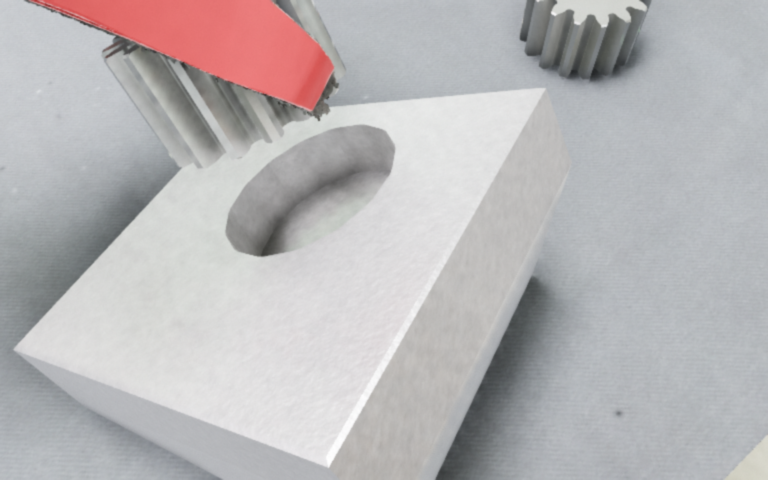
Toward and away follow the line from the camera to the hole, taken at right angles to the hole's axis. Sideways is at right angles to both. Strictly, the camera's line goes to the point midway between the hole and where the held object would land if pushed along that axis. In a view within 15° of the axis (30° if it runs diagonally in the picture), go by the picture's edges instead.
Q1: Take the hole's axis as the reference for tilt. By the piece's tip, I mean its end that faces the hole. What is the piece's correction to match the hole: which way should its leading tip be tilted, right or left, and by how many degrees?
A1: Right, 3 degrees
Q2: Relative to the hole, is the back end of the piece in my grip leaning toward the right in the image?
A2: Yes
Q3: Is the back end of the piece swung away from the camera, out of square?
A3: Yes
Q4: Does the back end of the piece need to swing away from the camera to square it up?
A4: No
